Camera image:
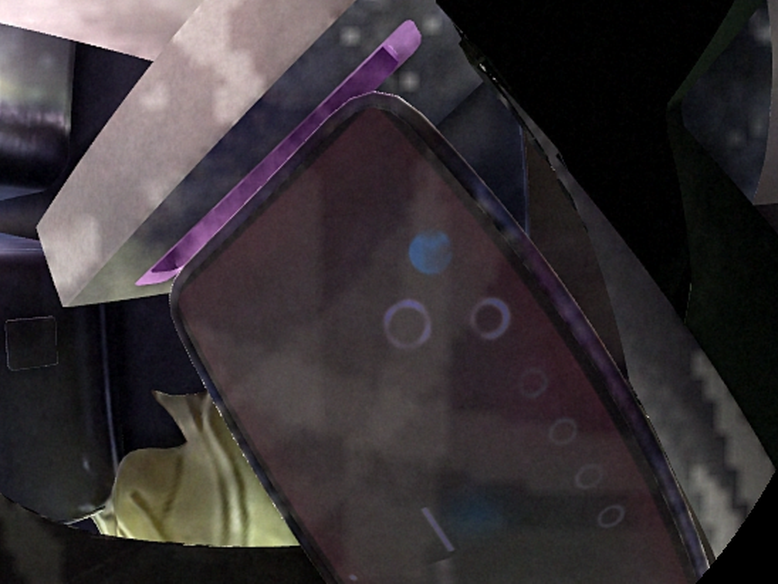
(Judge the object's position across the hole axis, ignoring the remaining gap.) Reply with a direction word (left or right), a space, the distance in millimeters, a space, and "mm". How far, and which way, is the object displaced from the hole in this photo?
left 3.5 mm
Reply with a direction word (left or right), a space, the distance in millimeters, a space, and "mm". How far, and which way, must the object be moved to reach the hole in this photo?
right 3.5 mm
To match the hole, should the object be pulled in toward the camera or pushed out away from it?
Pulled in
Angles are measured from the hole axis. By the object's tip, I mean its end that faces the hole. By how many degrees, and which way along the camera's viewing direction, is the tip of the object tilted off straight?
4° away from the camera
